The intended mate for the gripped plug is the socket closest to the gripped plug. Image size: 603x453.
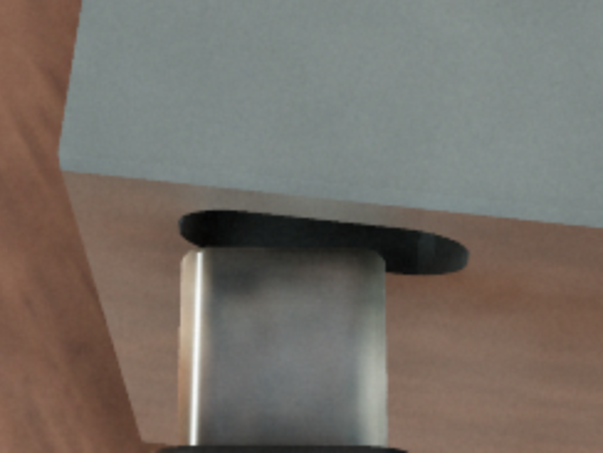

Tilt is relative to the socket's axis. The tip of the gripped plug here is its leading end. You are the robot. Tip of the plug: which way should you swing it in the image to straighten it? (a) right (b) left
a
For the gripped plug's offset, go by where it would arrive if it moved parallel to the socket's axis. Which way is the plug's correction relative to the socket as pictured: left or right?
Right
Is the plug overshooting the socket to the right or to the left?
left
